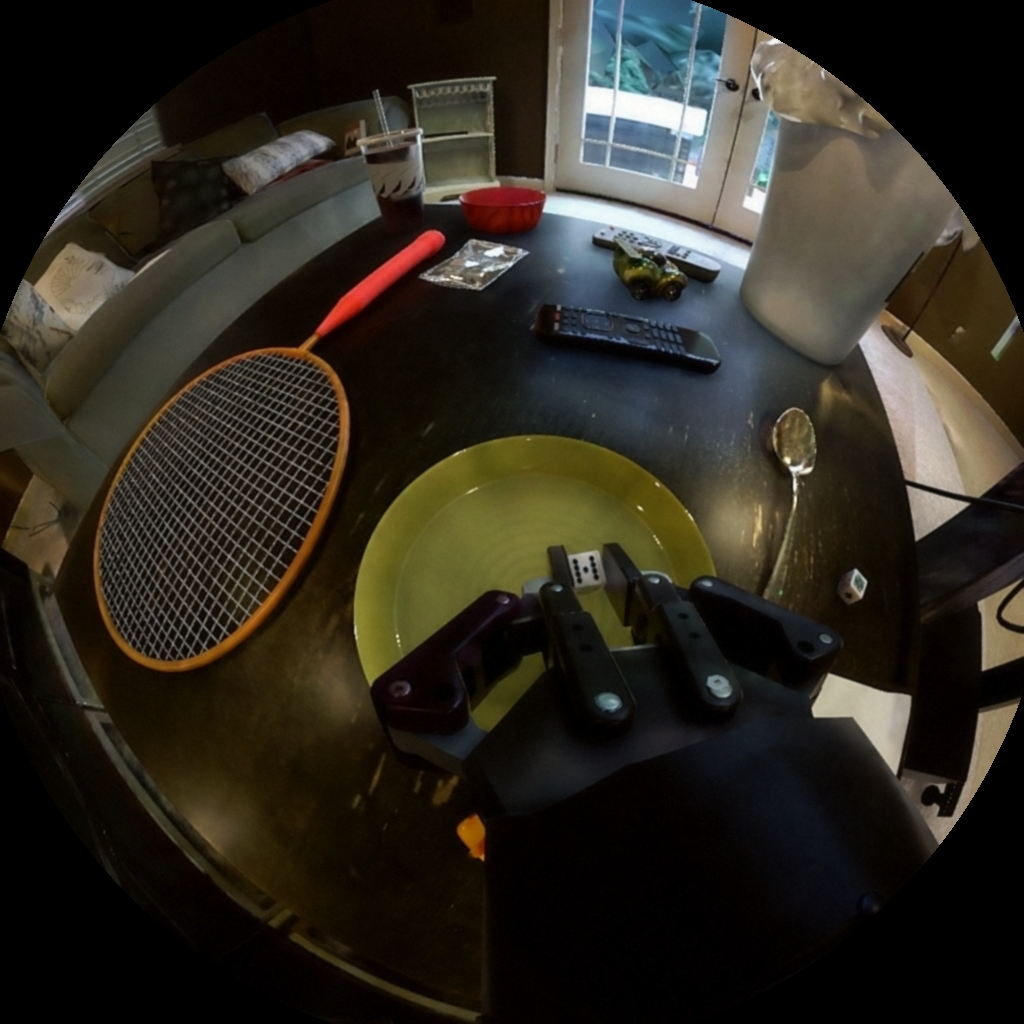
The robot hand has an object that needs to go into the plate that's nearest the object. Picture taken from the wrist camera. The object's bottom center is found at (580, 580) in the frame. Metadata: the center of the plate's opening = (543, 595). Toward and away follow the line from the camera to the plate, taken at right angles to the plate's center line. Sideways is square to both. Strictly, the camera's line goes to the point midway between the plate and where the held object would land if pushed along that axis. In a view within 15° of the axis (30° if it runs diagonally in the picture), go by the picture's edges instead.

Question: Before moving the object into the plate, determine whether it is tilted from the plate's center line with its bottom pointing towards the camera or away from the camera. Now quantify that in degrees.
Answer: Towards, 0.4°
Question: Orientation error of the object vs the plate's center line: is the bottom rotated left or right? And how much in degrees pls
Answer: Right, 0.8°
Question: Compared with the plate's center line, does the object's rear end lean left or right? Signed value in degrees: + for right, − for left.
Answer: -0.8
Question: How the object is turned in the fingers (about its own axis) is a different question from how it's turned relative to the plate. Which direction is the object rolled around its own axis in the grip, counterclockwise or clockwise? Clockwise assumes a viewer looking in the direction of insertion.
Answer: Counterclockwise
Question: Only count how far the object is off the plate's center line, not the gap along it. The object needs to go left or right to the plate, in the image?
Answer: Left
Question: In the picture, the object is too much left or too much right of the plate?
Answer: Too much right
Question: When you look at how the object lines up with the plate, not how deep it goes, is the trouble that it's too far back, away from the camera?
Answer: Yes
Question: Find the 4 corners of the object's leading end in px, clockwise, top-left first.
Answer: (560, 567), (592, 561), (600, 592), (567, 599)
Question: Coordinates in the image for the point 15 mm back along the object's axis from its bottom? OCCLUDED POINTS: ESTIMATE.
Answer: (585, 570)
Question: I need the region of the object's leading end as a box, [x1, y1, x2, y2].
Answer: [560, 561, 600, 599]
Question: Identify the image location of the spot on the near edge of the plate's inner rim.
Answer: (456, 764)
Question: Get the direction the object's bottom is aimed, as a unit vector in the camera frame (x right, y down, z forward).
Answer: [0.02, 0.46, 0.89]
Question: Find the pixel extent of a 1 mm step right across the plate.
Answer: 2.1
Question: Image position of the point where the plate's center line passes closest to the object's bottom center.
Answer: (543, 594)
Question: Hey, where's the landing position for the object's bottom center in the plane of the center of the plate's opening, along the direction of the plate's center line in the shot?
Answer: (579, 582)
